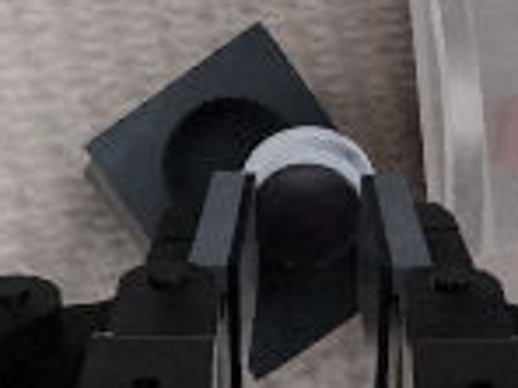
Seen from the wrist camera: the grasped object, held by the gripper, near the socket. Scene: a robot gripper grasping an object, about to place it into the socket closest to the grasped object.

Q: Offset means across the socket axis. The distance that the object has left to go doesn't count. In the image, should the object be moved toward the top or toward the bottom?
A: Top
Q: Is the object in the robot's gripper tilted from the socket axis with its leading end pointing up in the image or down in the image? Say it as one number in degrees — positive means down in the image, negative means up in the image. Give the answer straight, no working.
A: -20
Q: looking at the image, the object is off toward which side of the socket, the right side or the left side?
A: the right side
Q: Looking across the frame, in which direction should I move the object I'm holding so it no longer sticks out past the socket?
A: To the left.
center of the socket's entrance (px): x=232, y=168
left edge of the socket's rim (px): x=161, y=166
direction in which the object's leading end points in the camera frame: [-0.01, -0.23, 0.97]
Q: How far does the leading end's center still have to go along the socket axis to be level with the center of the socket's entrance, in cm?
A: Hard to tell from nearly end-on: probably 0 to 1.6 cm. A side view would help.
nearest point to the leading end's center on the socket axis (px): x=228, y=174
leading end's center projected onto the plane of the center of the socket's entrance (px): x=307, y=179
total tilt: 20°
